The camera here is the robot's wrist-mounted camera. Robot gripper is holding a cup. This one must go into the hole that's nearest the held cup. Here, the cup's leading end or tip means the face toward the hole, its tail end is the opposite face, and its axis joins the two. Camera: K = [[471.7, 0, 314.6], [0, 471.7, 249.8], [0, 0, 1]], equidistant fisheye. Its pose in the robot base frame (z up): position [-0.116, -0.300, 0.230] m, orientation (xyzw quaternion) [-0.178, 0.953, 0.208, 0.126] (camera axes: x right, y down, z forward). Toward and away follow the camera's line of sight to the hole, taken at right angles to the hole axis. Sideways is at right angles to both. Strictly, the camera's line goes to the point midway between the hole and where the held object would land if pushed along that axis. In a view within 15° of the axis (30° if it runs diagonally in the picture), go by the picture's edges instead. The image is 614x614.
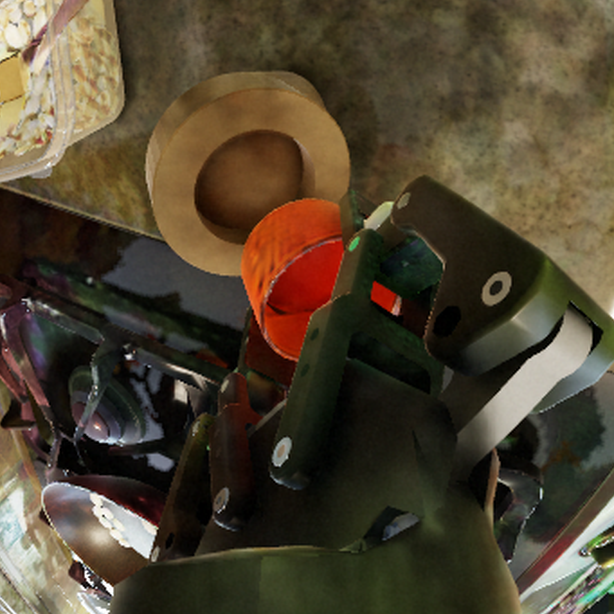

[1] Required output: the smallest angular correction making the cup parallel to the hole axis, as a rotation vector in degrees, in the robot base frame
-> [-2, -3, -2]

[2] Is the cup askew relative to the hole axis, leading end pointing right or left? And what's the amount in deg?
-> 0°

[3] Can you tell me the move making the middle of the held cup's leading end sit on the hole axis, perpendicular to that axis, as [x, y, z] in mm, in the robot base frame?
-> [11.0, -15.3, 10.4]

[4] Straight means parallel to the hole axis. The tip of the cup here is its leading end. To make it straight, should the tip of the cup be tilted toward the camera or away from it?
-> The tip should be tilted 4° toward the camera.

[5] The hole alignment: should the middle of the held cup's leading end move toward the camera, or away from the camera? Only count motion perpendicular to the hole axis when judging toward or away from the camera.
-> toward

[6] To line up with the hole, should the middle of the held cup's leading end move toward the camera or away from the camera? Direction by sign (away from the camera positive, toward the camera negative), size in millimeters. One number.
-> -21.6

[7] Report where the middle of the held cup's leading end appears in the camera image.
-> (301, 255)

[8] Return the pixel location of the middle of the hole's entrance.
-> (256, 190)

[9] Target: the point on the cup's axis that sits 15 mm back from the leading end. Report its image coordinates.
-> (315, 275)

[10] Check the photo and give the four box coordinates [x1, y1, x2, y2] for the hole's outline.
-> [194, 130, 315, 244]

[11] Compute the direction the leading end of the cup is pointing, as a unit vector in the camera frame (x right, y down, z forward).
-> [-0.36, -0.48, 0.80]

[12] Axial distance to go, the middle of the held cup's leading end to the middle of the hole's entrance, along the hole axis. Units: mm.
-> 24.6 mm

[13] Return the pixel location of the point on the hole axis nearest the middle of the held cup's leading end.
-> (276, 218)

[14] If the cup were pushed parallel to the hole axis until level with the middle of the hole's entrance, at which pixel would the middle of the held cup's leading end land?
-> (280, 225)
